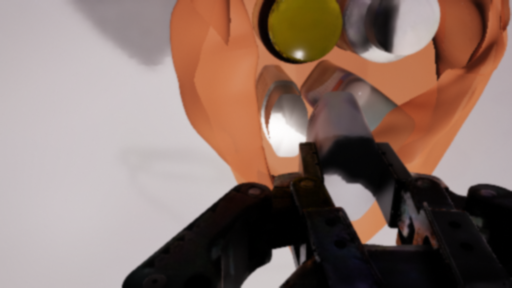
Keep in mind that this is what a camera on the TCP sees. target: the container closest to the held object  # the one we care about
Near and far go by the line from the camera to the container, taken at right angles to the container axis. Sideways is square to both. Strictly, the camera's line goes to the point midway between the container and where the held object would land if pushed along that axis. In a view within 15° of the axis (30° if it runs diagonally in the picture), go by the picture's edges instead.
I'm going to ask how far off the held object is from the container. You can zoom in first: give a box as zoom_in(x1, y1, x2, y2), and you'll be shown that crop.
zoom_in(230, 20, 420, 210)
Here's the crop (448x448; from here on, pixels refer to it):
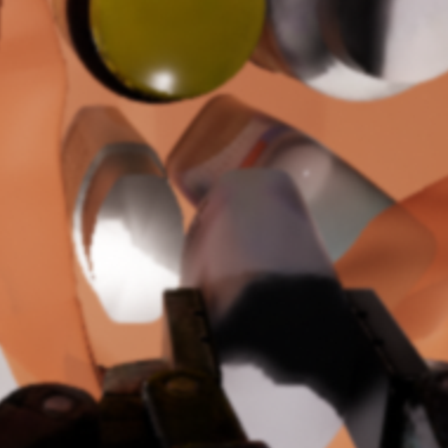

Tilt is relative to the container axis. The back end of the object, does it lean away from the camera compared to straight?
Yes

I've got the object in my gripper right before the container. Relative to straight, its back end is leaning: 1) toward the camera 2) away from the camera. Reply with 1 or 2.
2

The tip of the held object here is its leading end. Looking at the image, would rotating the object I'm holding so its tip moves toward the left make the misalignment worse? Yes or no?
No

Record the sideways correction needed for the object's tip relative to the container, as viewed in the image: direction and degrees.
Left, 10°

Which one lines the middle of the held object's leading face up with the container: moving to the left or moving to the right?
left

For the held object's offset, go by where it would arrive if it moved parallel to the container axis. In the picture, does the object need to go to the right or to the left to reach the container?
It needs to go to the left.

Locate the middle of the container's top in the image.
[139, 251]

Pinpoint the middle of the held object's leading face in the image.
[245, 263]

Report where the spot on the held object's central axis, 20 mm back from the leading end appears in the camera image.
[258, 310]

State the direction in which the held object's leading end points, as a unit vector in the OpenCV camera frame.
[0.04, -0.51, 0.86]

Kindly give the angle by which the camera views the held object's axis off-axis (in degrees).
30

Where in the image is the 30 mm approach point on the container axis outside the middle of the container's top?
[157, 292]

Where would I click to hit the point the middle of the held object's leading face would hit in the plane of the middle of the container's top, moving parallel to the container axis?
[215, 225]

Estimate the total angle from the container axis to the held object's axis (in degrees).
12
